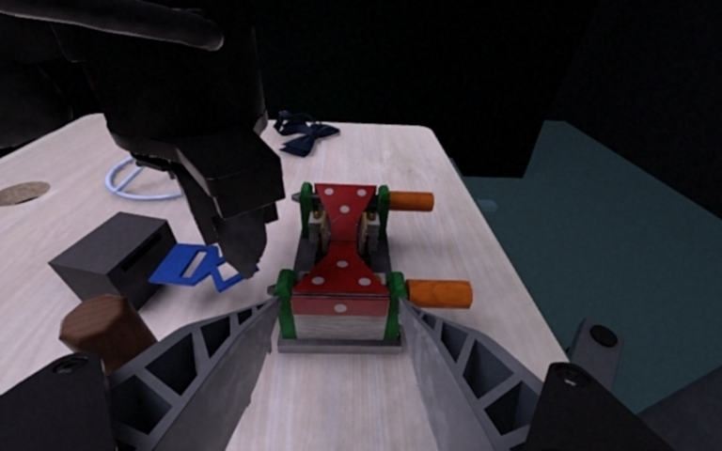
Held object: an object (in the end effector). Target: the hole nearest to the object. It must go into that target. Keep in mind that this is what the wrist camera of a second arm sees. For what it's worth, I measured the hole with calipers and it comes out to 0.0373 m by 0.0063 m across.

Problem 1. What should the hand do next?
Swing the object's back end 5° toward the bottom of the picture and 7° away from the viewer, pivoting on its leading end. Twist it 8° clockwise, as seen from its back end. Move the object 4.6 mm toward the top of the picture. Then guide it straight in.
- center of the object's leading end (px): [164, 261]
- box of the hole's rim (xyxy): [120, 232, 162, 272]
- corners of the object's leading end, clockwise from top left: [176, 242], [178, 245], [150, 282], [147, 280]
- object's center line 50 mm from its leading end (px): [225, 266]
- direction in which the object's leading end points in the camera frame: [-0.98, -0.04, 0.20]
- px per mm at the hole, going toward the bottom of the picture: 1.4
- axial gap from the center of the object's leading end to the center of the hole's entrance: 18.6 mm
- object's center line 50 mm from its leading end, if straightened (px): [228, 273]
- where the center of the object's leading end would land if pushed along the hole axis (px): [141, 257]
